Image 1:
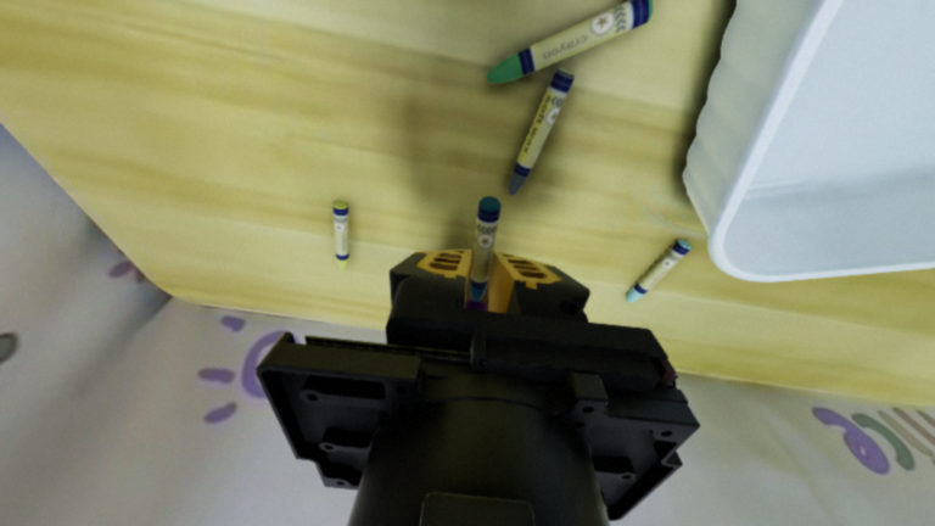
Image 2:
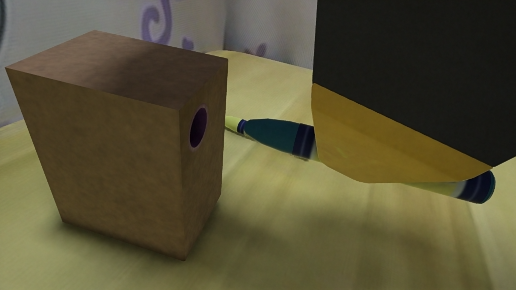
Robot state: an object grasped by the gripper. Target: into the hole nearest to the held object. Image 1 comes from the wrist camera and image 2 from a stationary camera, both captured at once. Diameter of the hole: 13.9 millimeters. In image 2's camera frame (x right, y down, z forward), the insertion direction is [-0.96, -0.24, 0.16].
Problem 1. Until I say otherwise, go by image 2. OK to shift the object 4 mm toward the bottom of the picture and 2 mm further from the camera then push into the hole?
Yes. It's already straight, so go ahead.
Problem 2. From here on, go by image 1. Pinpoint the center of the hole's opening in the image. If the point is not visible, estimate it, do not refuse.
x=474, y=308
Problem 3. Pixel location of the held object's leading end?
x=476, y=299
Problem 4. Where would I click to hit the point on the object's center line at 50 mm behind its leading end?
x=484, y=239
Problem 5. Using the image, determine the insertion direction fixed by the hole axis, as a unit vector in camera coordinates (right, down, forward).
[-0.05, 0.70, 0.71]
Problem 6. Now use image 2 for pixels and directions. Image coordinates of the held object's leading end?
x=245, y=126
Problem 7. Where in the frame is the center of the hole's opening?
x=198, y=127
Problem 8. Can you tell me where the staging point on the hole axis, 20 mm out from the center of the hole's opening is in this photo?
x=255, y=142
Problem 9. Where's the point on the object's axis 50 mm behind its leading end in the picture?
x=405, y=166
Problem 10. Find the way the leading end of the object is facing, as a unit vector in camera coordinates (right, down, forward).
[-0.95, -0.25, 0.18]
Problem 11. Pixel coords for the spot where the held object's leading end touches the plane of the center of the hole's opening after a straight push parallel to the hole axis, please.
x=199, y=114
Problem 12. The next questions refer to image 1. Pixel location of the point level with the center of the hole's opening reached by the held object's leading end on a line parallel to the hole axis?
x=474, y=314
